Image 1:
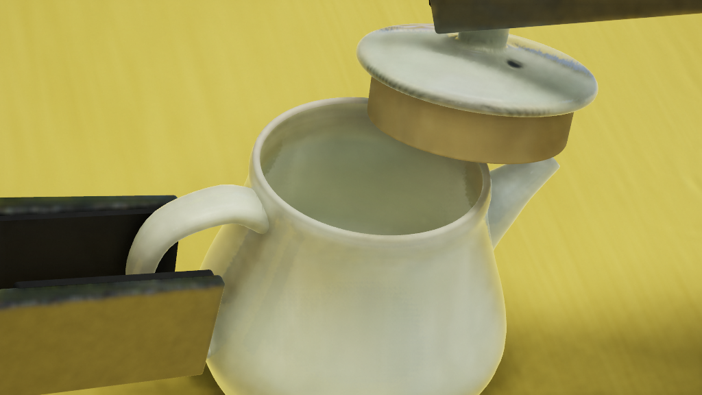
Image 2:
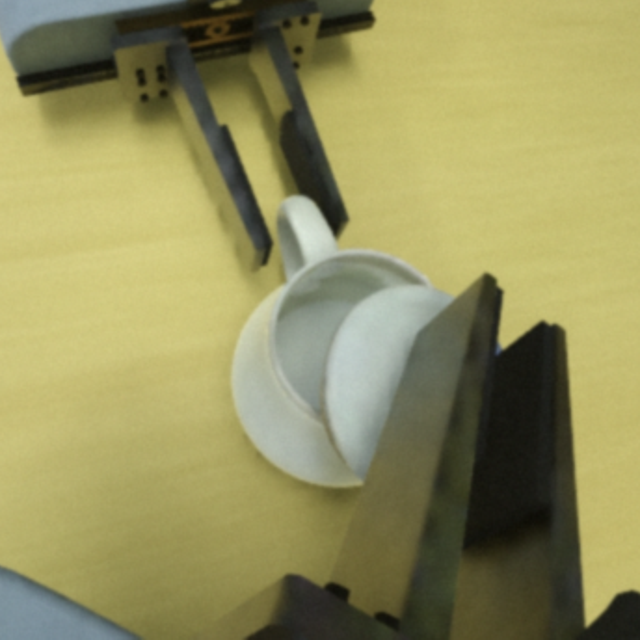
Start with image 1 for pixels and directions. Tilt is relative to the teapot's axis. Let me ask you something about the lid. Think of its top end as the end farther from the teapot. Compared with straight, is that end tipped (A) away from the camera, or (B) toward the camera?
A
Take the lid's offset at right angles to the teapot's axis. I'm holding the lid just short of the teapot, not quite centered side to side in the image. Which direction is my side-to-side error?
Rightward.
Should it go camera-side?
Yes.
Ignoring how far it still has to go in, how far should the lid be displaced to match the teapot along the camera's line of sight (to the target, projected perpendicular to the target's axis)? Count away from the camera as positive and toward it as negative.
-11 mm
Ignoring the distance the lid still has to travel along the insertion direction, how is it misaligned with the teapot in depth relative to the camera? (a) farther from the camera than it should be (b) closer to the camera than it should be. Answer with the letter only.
a
